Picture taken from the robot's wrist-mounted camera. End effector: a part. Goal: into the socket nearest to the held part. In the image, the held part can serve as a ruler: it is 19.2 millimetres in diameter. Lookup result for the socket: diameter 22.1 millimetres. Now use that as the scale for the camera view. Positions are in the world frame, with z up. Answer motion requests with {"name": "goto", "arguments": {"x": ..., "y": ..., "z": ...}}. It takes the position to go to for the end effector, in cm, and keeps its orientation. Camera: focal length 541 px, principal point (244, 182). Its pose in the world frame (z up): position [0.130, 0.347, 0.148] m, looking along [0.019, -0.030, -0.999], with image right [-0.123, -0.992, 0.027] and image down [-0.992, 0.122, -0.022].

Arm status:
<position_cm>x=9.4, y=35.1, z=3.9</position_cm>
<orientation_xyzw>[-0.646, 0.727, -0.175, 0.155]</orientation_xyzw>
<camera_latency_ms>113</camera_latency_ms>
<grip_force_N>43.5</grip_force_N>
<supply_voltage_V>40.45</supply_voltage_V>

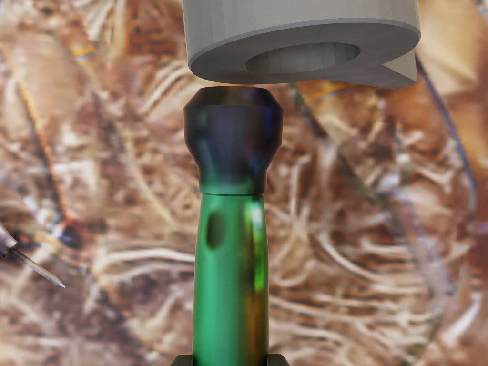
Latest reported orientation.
[-0.646, 0.727, -0.175, 0.155]
